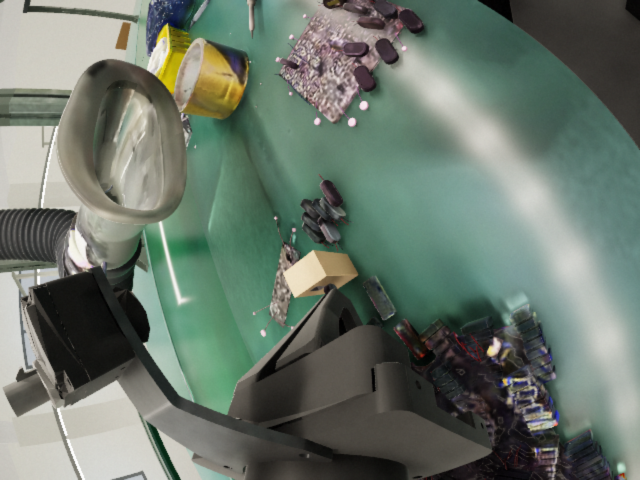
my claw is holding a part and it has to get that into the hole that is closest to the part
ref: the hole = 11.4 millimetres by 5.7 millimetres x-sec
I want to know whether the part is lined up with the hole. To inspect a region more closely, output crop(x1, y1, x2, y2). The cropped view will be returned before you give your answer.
crop(280, 230, 380, 330)
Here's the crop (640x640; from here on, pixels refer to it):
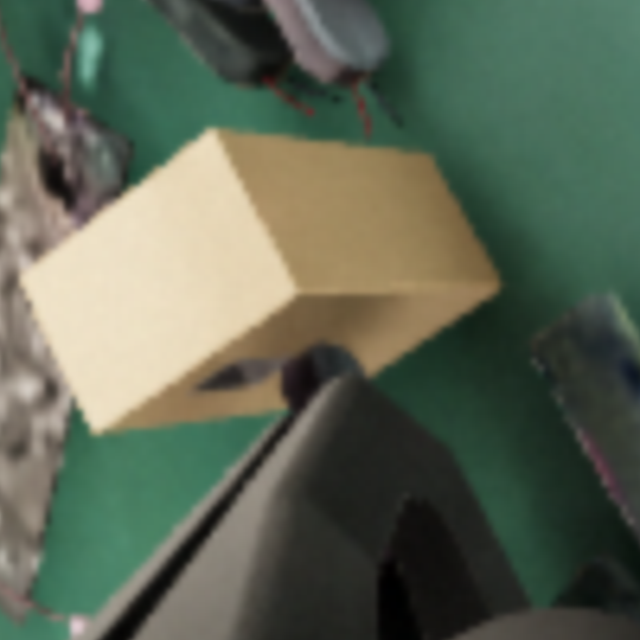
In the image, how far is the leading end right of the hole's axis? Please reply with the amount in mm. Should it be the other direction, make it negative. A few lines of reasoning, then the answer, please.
Leading end at [308, 351], hole at [243, 374]
Gap along the axis ≈ 1.1 mm
Pushed straight in, it lands at [303, 341]
Its miss has a component of 68.0 px right
Scale that way ≈ 10.76 px/mm
Offset = 68.0 / 10.76 = 6.3 mm
Answer: 6.3
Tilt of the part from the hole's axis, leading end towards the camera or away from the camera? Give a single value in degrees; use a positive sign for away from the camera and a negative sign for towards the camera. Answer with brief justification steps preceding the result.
If it were straight, the part would be seen about 77° from end-on
It's seen about 73° from end-on
Its rear end leans 77 - 73 = 4° towards the camera, so its leading end points away from the camera
Answer: 4
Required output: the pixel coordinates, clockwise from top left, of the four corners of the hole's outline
[187, 392], [233, 361], [297, 356], [253, 386]
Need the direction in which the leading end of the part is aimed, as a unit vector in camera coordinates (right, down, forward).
[-0.44, -0.79, 0.43]
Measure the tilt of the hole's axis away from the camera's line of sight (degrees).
77
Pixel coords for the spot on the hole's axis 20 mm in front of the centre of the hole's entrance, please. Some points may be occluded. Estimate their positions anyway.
[341, 563]
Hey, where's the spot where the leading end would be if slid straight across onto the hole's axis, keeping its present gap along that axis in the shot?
[248, 384]
